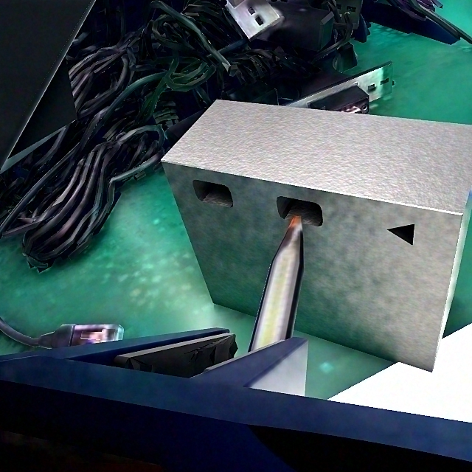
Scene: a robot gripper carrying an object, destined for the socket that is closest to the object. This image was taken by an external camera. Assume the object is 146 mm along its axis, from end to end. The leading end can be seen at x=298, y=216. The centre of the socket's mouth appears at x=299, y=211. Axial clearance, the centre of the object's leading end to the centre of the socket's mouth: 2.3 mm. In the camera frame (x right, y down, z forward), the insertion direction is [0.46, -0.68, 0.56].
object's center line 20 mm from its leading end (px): x=287, y=265
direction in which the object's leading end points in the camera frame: [0.24, -0.74, 0.63]
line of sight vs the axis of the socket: 49 degrees
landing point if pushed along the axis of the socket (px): x=300, y=212
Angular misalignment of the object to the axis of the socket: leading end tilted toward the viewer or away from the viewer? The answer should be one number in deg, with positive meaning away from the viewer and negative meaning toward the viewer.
5
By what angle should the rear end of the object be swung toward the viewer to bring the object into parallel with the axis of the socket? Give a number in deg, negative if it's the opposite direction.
-5
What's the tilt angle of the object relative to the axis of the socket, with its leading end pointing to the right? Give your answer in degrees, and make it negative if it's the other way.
-13
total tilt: 14 degrees
